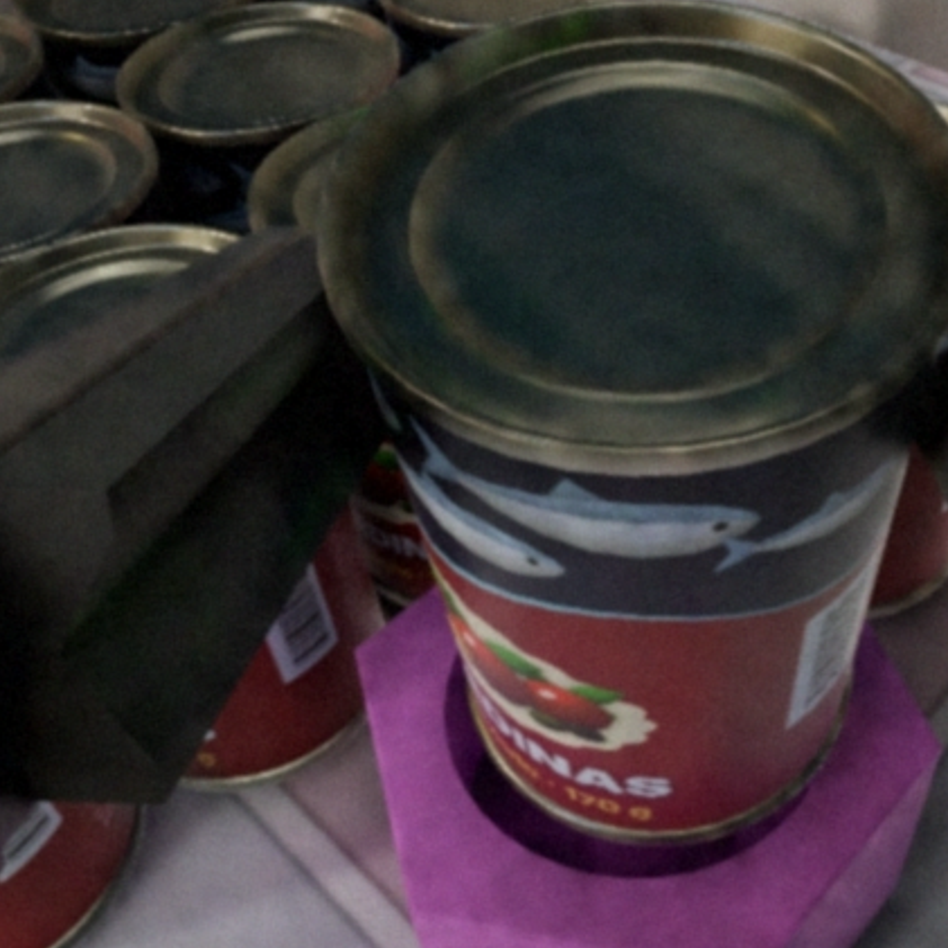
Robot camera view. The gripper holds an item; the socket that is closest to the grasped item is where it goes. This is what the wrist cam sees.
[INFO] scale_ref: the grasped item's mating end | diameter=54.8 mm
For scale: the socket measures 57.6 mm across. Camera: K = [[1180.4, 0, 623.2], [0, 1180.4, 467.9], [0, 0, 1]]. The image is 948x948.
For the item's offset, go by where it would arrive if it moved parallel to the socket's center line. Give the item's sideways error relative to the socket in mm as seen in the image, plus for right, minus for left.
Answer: +3.0 mm

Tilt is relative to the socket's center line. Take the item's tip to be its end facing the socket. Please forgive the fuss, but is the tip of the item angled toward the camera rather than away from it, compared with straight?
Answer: No

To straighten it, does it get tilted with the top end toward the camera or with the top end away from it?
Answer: Top away

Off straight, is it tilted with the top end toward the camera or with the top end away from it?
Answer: Top toward
